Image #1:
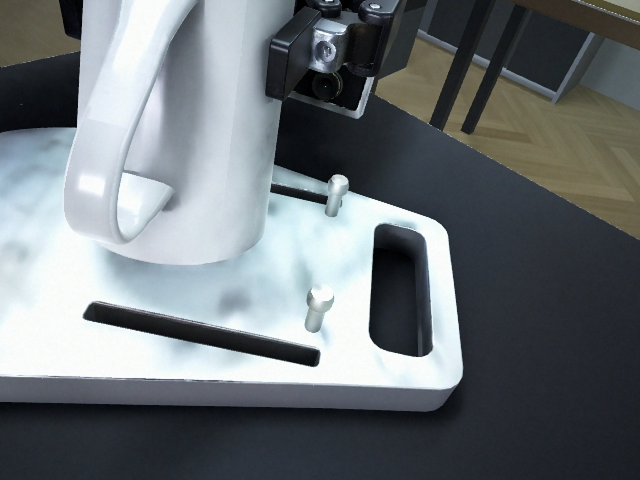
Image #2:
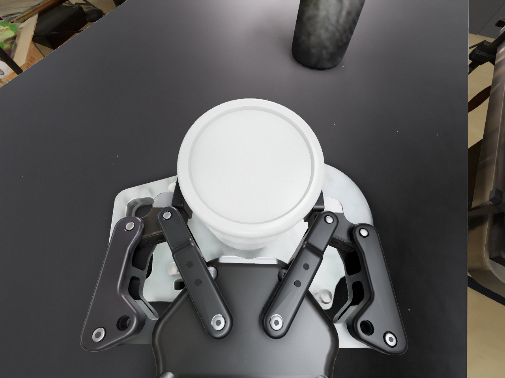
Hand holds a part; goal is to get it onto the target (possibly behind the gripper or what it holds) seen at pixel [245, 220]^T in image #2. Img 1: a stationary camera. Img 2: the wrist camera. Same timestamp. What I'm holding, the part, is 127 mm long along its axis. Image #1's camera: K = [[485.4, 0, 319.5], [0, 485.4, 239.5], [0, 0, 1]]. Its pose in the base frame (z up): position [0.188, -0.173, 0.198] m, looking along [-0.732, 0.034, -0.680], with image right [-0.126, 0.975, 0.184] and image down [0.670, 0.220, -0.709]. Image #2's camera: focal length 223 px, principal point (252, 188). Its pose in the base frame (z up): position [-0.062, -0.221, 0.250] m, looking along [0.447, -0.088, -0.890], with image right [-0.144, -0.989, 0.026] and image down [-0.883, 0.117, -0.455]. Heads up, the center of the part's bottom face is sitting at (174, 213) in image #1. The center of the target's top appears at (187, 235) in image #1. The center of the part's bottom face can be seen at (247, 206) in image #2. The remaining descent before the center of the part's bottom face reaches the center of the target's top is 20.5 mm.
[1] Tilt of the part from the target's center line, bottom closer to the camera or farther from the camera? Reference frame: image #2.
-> farther

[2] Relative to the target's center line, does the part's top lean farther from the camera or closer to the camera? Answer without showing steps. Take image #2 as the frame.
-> closer
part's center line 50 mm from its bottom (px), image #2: (248, 196)

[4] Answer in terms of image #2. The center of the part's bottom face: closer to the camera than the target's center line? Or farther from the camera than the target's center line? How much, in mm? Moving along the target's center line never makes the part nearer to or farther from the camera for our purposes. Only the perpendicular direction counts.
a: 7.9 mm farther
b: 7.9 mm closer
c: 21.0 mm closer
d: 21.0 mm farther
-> a

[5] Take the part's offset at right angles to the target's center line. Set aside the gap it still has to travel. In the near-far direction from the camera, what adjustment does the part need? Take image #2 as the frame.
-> Move it nearer the camera.

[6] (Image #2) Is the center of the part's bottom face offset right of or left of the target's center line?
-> right

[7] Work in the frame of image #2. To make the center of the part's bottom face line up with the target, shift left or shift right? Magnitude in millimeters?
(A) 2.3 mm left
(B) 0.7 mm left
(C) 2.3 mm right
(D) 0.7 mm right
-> A
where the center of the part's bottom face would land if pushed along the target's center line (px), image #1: (175, 244)
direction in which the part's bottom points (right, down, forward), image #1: [-0.23, 0.84, 0.50]
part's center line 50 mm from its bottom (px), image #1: (184, 108)
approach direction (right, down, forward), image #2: [-0.03, 0.45, 0.89]
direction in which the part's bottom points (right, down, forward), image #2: [-0.04, 0.24, 0.97]

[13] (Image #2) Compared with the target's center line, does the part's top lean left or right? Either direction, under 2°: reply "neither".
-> neither
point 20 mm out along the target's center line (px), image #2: (245, 214)
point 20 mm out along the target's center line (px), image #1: (187, 205)
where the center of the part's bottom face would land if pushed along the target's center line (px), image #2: (247, 213)
